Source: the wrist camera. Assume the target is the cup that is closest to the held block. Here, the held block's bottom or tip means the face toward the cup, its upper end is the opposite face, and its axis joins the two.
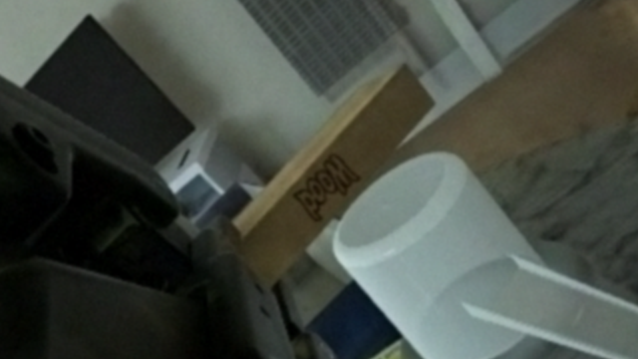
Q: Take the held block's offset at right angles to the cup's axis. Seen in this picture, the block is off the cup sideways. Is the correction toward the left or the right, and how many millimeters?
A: Toward the right, 12 mm
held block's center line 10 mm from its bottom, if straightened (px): [308, 176]
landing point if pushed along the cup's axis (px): [357, 231]
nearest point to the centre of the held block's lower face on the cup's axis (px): [363, 170]
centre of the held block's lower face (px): [331, 201]
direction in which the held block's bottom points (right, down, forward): [0.68, 0.68, 0.28]
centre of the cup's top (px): [389, 200]
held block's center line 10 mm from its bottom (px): [308, 175]
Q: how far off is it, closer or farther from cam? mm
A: closer, 2 mm
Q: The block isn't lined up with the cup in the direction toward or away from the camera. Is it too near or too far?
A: Too near
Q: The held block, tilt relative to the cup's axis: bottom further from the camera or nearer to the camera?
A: nearer
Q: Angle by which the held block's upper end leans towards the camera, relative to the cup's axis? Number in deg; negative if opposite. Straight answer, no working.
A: -4
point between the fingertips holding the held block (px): [228, 275]
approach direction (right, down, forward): [0.67, 0.66, 0.35]
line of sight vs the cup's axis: 67°
